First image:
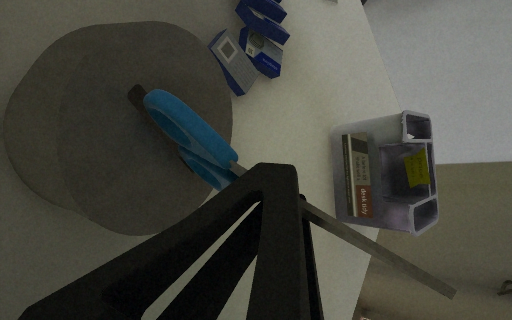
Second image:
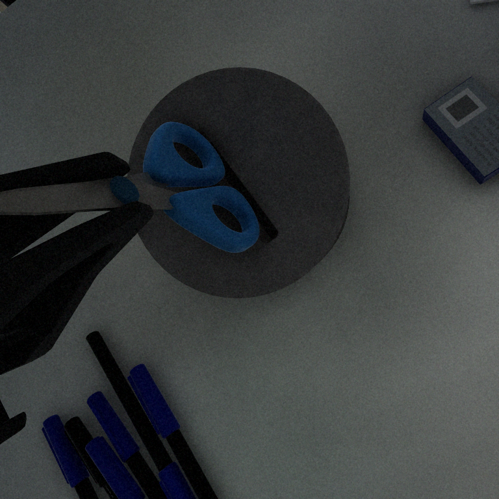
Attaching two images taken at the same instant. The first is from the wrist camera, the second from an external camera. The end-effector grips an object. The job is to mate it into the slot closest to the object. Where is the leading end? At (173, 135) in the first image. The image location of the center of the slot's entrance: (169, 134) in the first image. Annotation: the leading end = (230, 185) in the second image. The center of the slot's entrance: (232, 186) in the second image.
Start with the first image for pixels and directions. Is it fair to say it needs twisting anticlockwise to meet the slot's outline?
Yes

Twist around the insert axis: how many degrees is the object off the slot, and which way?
3.8°, clockwise

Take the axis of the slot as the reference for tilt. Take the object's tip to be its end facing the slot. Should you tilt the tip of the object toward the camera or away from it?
toward

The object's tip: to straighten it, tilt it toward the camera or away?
Toward, by 11.6°.

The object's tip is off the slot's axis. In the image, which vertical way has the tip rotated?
Up

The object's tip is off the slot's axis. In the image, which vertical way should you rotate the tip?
Down

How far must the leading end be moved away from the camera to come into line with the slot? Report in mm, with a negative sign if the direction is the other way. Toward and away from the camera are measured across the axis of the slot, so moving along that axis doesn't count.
0.4

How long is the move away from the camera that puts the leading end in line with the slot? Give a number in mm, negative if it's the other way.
0.4

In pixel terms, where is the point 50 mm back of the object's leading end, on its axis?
(232, 168)

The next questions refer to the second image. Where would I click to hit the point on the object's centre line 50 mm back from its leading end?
(166, 190)

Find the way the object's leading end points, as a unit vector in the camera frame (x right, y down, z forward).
[0.42, -0.18, 0.89]

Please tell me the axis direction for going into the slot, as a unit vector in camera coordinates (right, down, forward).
[0.18, -0.10, 0.98]

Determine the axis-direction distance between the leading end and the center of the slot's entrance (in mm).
3.1 mm

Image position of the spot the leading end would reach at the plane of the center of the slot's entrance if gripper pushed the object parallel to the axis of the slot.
(231, 185)

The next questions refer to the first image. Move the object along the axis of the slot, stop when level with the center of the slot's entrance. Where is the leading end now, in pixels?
(169, 134)
